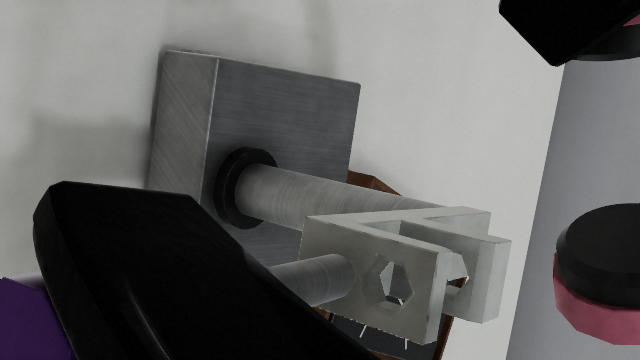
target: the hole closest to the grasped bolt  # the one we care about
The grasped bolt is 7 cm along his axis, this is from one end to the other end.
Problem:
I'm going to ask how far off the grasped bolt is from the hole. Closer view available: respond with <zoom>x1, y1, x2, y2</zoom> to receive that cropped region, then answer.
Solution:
<zoom>220, 150, 430, 360</zoom>
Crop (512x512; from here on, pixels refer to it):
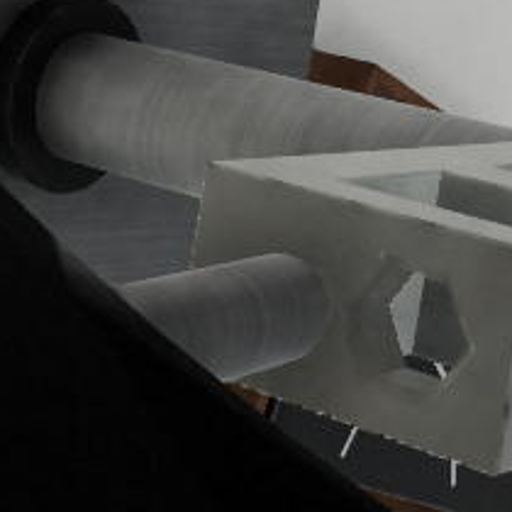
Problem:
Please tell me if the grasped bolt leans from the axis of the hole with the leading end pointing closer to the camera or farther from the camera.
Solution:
Farther
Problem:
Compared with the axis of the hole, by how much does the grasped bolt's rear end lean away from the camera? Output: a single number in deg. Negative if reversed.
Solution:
-5
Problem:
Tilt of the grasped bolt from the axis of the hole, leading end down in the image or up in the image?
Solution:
Up
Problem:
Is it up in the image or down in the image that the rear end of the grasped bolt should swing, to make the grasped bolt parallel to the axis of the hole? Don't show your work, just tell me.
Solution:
Up
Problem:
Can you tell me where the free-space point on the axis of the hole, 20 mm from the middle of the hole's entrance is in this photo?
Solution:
(256, 362)
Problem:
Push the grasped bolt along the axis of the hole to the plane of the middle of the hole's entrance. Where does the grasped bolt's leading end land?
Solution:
(373, 289)
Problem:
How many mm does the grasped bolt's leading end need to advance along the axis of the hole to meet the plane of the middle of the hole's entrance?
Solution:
10 mm
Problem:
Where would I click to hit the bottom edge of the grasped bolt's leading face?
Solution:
(309, 346)
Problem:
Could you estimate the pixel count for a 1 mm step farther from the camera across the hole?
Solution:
10.7
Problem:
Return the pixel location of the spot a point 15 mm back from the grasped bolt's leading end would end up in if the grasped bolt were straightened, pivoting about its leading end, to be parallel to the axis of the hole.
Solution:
(176, 324)
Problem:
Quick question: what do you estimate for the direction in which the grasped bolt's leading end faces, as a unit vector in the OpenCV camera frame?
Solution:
[0.51, -0.02, 0.86]
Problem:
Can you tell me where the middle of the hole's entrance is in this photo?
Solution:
(404, 329)
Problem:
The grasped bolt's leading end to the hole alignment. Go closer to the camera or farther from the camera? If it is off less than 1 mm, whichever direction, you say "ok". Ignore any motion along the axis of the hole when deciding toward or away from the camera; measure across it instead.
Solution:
Closer
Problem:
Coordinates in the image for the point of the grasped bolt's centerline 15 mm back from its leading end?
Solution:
(193, 329)
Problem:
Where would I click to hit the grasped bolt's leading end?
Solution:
(299, 302)
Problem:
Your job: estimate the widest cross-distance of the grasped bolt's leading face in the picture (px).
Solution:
91 px
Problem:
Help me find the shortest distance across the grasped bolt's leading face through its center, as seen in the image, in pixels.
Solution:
77 px
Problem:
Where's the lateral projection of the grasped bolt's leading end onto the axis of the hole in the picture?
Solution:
(331, 345)
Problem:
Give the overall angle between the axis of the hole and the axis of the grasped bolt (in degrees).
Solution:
5°
